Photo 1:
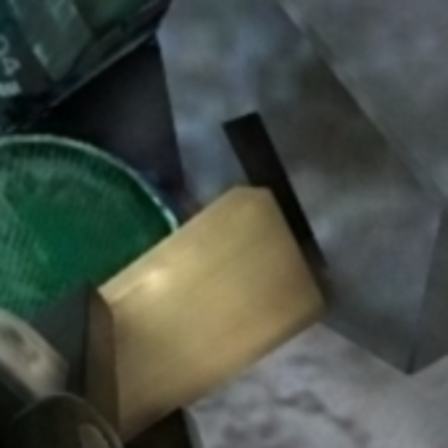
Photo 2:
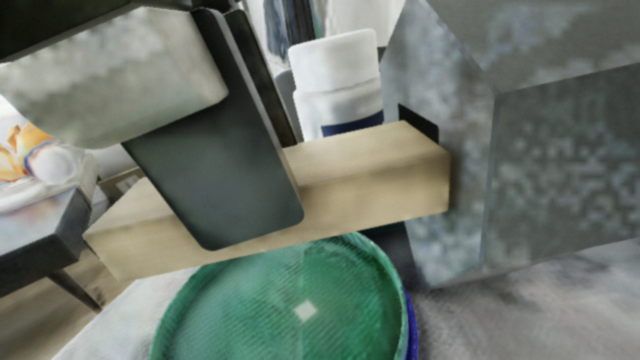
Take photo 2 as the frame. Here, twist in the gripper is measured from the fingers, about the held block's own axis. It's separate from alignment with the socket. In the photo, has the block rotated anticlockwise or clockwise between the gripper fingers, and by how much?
It has rotated 3° anticlockwise between the fingers.

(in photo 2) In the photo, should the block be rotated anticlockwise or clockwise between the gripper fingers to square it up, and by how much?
It should be rotated 3° clockwise between the fingers.

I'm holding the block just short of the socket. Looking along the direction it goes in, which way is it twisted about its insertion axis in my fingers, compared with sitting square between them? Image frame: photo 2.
Counterclockwise

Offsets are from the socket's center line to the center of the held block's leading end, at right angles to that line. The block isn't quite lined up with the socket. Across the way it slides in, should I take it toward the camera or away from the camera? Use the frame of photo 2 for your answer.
away

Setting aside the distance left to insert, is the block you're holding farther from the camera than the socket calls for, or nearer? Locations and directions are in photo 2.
Nearer

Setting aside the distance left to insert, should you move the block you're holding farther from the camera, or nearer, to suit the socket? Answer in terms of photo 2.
Farther

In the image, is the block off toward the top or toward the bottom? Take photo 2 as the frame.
Bottom

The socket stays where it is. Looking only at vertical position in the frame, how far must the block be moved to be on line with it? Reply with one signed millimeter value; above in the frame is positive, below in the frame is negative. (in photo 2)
+5.6 mm

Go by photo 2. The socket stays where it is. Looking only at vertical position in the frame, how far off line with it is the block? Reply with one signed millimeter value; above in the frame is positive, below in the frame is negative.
-5.6 mm
